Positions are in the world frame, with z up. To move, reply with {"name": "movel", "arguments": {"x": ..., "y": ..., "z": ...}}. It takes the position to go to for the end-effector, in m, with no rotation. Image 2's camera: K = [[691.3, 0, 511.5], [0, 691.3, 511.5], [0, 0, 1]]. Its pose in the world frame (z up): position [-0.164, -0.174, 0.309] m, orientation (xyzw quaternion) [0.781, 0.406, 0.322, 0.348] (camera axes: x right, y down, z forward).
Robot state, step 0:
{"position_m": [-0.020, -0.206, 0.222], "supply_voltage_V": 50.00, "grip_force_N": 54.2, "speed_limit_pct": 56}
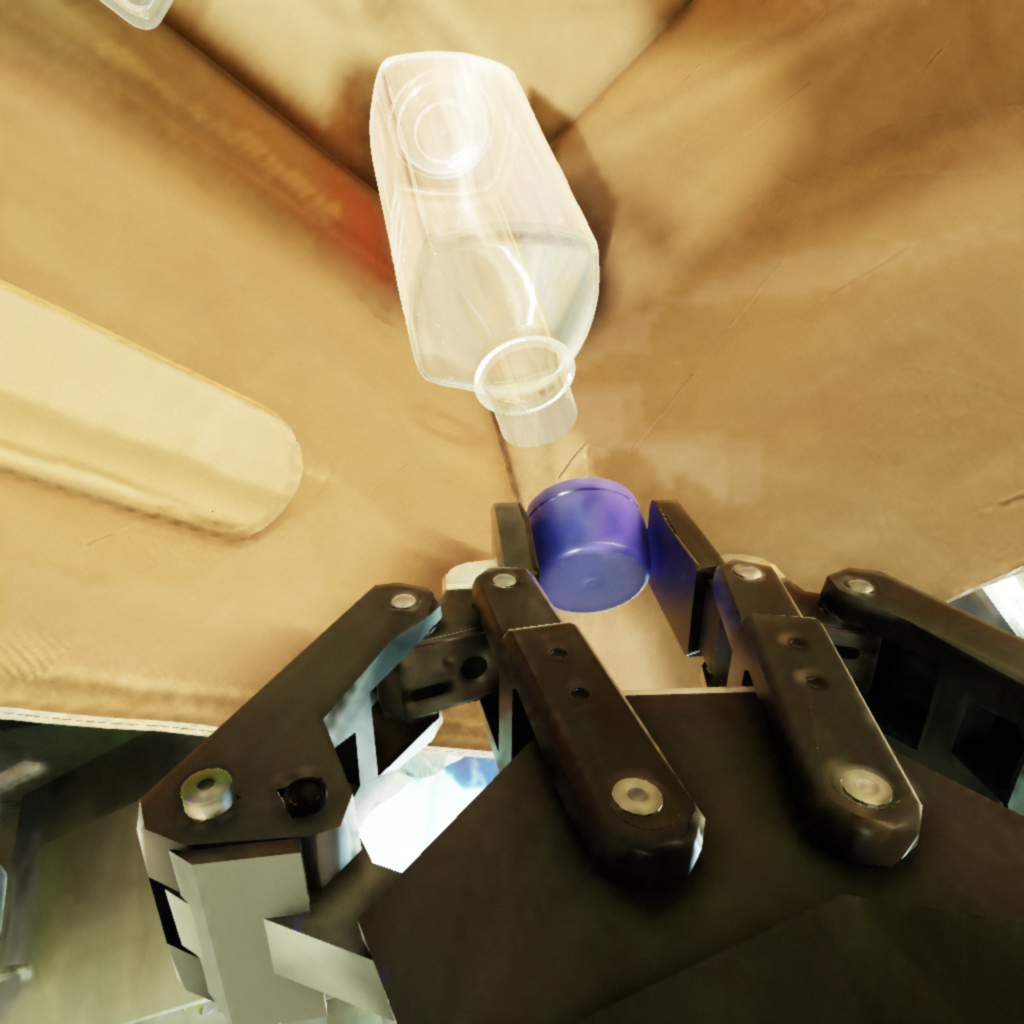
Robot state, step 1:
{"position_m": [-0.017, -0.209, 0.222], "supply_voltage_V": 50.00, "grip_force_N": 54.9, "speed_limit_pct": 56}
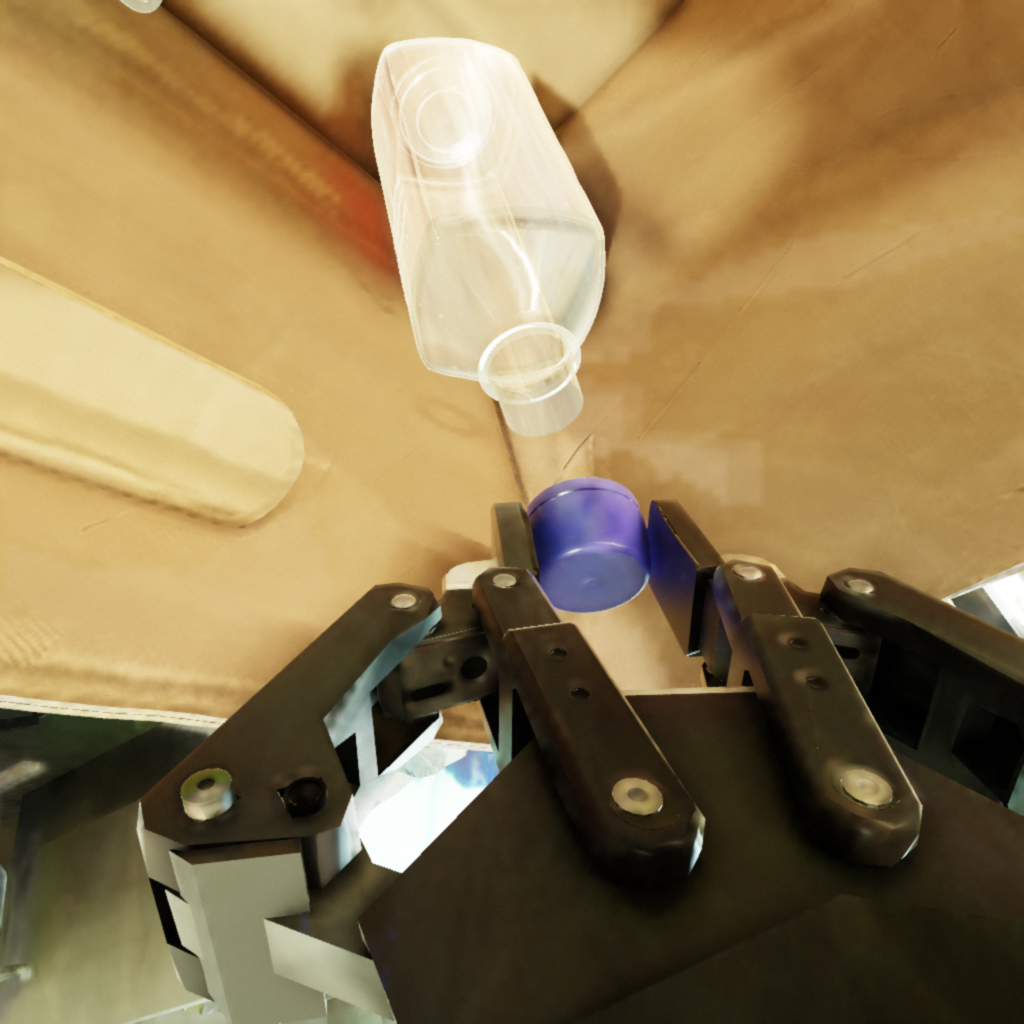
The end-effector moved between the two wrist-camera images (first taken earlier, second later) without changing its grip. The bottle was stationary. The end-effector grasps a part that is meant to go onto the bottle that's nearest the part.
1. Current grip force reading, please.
54.9 N

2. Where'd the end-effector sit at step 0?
[-0.020, -0.206, 0.222]
